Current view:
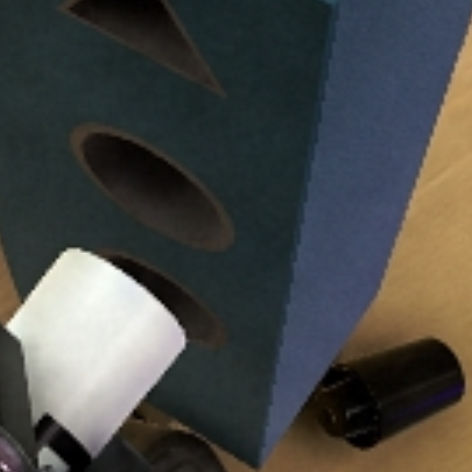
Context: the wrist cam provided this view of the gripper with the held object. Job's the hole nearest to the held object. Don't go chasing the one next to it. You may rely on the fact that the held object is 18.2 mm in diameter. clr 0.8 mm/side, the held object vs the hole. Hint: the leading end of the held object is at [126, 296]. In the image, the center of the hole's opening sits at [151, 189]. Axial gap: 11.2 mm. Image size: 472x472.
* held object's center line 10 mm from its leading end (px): [74, 361]
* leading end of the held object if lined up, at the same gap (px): [97, 263]
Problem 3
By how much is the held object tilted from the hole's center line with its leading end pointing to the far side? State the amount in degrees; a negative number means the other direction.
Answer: -2.2
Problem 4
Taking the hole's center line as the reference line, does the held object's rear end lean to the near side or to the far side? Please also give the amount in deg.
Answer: 2.2 degrees to the far side
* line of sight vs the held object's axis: 76.1 degrees
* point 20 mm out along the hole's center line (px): [53, 324]
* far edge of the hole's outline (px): [135, 212]
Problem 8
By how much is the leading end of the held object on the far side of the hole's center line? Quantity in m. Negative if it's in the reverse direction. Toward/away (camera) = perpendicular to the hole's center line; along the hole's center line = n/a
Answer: +0.0042
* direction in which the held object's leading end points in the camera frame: [0.62, -0.77, 0.13]
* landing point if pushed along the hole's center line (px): [178, 223]
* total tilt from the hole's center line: 3.7 degrees
